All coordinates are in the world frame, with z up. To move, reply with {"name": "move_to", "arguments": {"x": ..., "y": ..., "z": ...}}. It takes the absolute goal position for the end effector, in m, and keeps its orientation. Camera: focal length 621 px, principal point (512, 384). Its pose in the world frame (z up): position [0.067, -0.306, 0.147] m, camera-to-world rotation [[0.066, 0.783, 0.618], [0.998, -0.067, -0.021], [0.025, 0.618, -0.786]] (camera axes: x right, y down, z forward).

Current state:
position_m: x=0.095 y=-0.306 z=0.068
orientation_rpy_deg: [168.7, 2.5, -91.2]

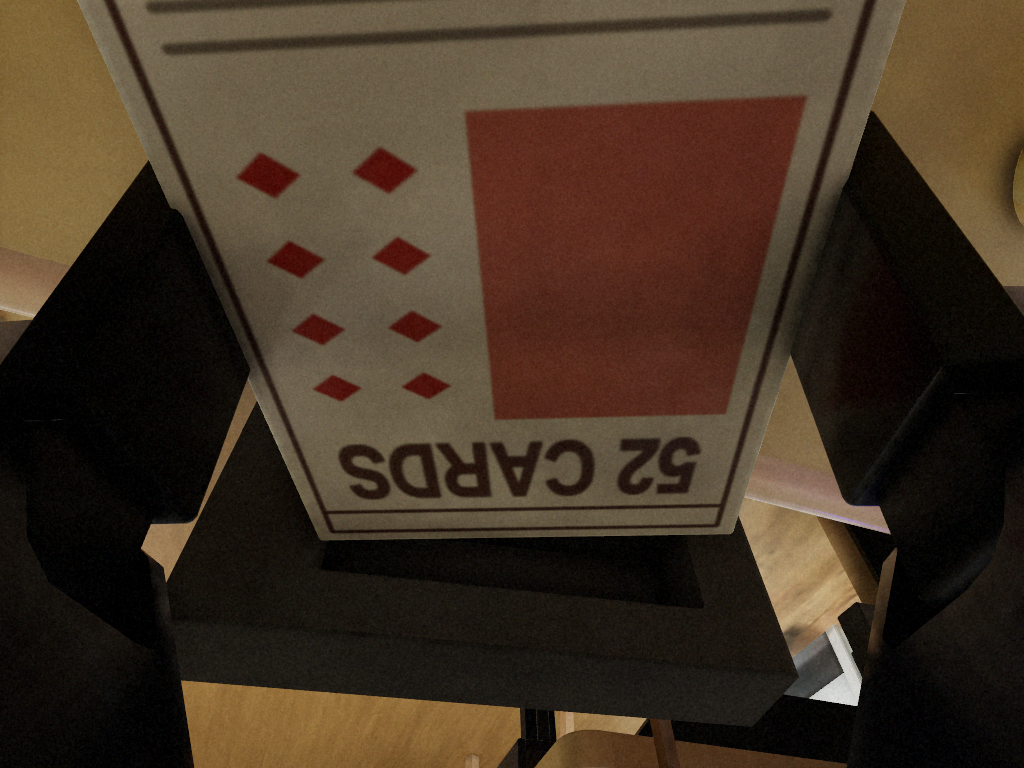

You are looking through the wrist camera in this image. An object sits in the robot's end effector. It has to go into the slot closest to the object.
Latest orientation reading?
[168.7, 2.5, -91.2]
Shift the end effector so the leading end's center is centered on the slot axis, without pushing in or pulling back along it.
{"name": "move_to", "arguments": {"x": 0.095, "y": -0.306, "z": 0.070}}
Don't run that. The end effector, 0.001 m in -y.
{"name": "move_to", "arguments": {"x": 0.095, "y": -0.307, "z": 0.068}}
